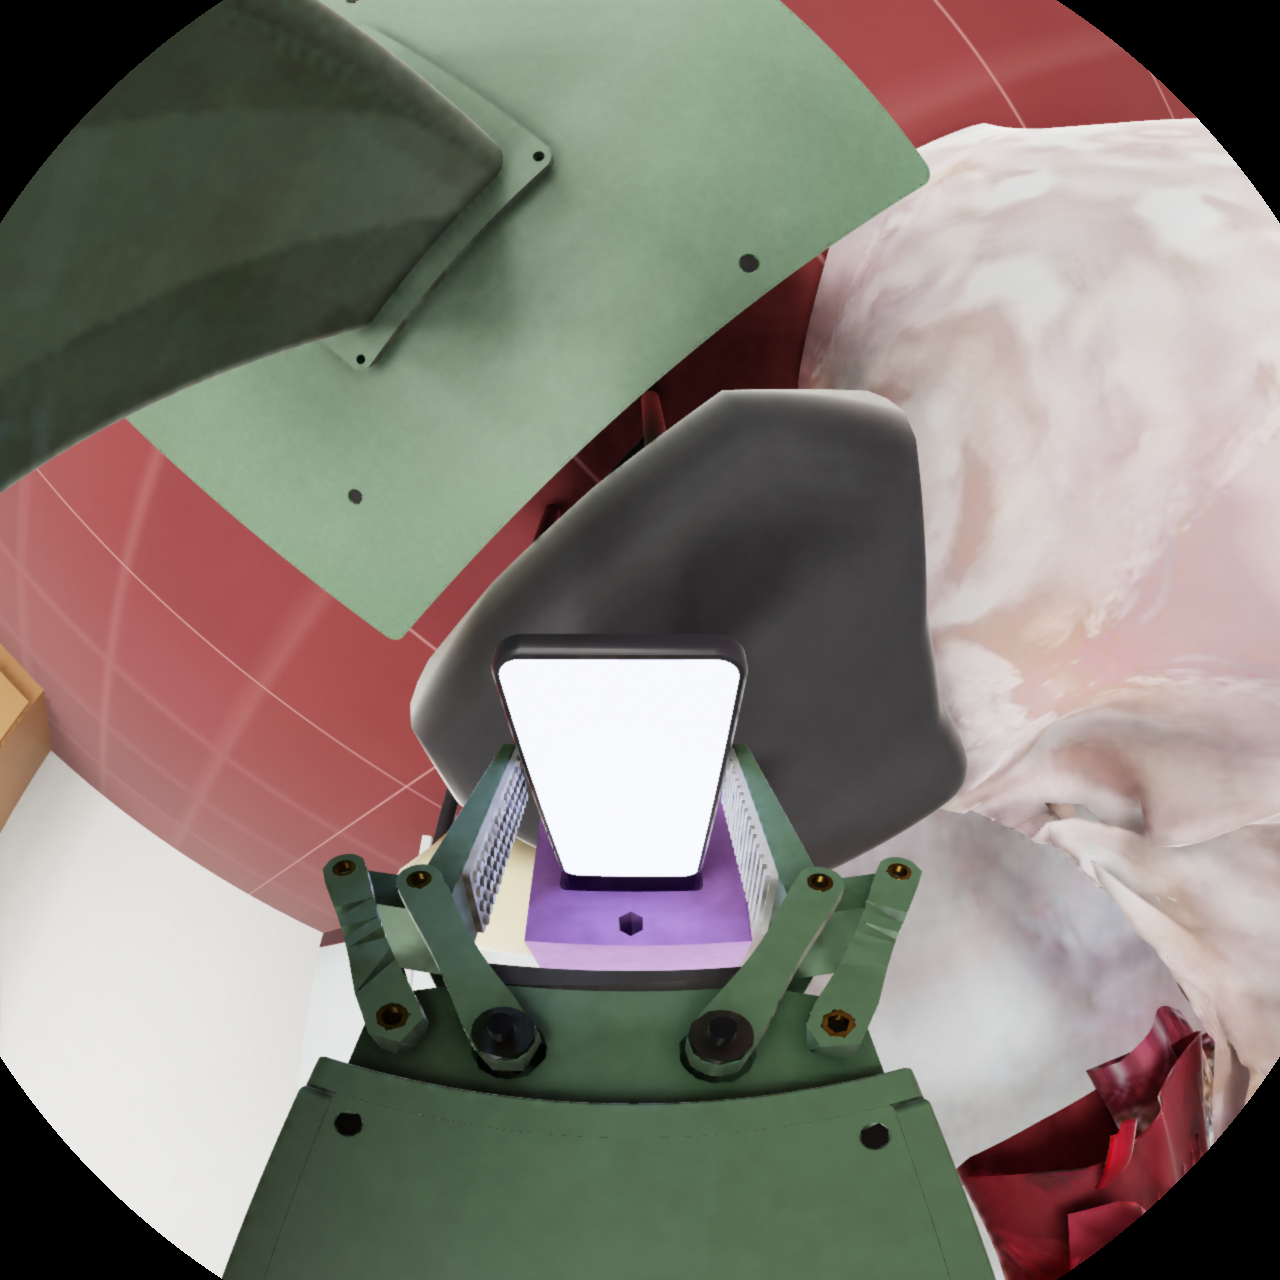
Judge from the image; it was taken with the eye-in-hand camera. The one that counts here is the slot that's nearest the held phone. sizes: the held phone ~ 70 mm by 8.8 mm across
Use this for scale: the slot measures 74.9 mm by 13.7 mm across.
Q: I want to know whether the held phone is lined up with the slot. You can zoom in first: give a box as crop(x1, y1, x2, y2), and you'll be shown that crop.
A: crop(400, 520, 820, 940)
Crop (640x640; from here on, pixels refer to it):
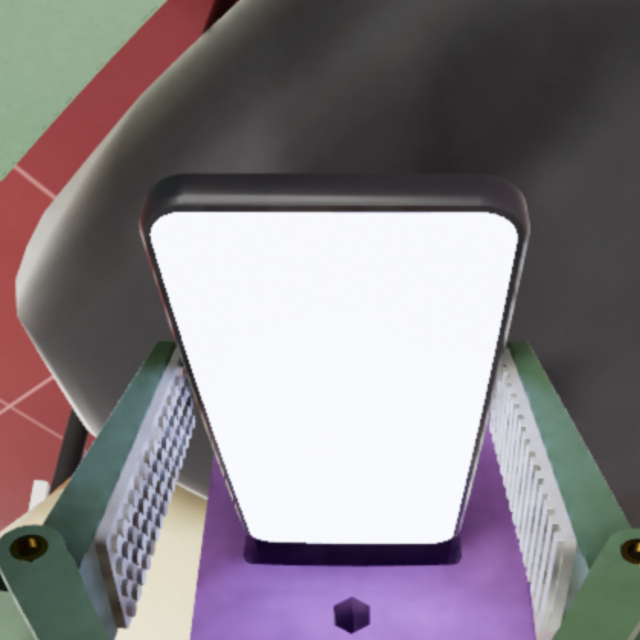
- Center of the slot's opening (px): (352, 548)
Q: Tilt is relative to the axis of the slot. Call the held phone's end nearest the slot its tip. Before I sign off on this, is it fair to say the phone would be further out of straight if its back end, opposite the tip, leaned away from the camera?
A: No
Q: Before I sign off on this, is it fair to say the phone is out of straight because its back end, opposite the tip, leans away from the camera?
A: No
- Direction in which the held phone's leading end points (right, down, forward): [0.01, 0.72, 0.70]
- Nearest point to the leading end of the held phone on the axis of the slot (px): (351, 534)
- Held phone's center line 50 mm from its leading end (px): (348, 472)
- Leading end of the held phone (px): (352, 534)
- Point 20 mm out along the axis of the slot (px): (351, 522)
